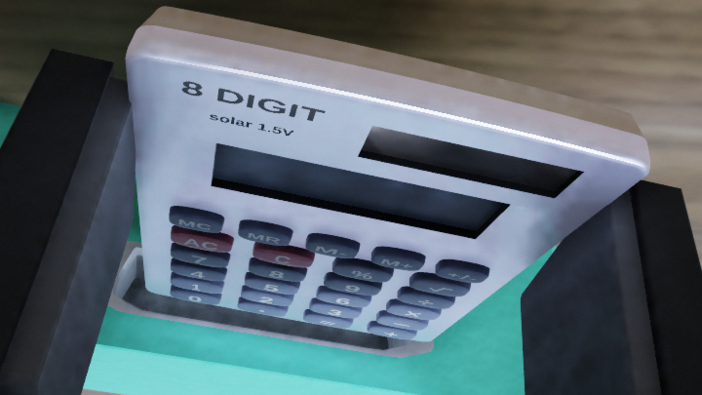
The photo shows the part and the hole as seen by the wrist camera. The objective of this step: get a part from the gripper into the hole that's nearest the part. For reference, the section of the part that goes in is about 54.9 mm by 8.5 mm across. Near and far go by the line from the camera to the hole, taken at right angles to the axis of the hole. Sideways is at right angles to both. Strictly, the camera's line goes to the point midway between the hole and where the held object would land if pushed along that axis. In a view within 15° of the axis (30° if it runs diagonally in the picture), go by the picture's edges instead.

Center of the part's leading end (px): [292, 304]
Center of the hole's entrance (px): [269, 300]
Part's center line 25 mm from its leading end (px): [312, 266]
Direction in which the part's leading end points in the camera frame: [-0.22, 0.37, 0.90]
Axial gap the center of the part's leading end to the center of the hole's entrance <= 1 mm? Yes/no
No
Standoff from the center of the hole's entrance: 4 mm
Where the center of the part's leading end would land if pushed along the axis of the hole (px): [288, 311]
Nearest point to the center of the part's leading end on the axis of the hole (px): [272, 293]
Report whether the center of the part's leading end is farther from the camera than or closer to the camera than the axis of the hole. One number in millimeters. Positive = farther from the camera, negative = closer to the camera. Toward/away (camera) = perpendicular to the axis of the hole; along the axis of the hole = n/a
0
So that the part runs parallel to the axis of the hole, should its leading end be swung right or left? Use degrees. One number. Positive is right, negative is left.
-0.2
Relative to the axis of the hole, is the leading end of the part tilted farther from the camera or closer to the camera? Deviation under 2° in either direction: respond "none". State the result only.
Farther
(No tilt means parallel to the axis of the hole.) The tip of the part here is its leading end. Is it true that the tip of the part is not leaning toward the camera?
Yes
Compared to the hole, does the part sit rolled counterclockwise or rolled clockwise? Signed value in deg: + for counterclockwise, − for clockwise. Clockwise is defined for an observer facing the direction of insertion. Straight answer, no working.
-1.0
